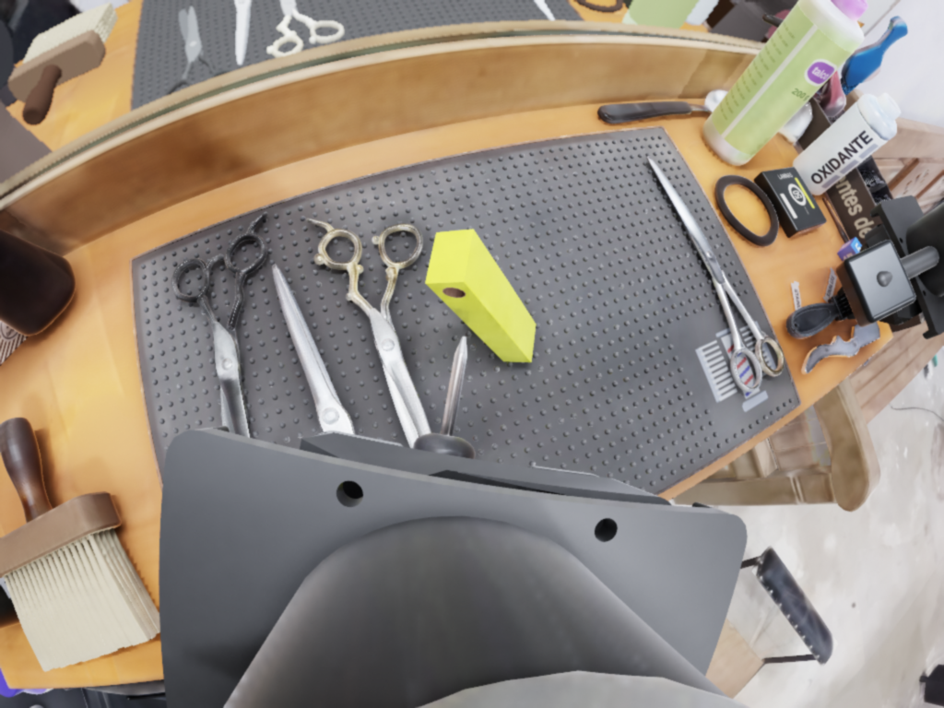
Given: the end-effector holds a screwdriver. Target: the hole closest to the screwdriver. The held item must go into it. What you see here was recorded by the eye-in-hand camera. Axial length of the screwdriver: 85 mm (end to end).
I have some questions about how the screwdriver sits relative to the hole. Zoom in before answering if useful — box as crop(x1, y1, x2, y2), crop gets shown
crop(390, 250, 580, 440)
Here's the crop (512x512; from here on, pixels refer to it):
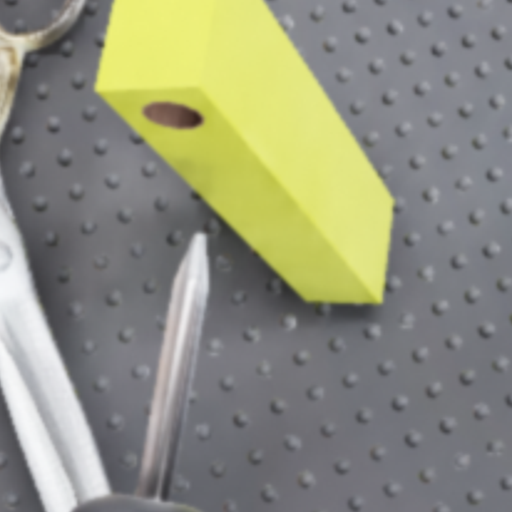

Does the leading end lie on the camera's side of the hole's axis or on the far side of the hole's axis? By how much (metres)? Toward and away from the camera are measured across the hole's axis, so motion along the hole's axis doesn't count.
0.000 m

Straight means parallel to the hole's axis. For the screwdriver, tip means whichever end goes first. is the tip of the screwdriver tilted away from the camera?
no

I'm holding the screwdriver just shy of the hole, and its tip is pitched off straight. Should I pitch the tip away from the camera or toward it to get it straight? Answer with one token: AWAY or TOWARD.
AWAY

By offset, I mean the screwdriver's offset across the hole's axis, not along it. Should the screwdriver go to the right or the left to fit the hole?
It should go to the left.

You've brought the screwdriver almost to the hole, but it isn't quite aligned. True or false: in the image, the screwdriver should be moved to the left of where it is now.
True

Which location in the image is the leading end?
[200, 233]

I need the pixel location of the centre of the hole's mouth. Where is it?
[173, 115]

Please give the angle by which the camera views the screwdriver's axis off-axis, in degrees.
78°

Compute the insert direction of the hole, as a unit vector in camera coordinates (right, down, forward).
[0.15, -0.95, 0.28]

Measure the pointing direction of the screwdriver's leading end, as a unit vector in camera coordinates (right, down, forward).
[0.17, -0.97, 0.17]

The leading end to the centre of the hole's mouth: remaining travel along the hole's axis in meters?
0.017 m

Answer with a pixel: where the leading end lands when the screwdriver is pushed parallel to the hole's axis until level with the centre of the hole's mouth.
[218, 124]

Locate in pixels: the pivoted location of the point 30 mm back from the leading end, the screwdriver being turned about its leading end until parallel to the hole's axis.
[164, 445]
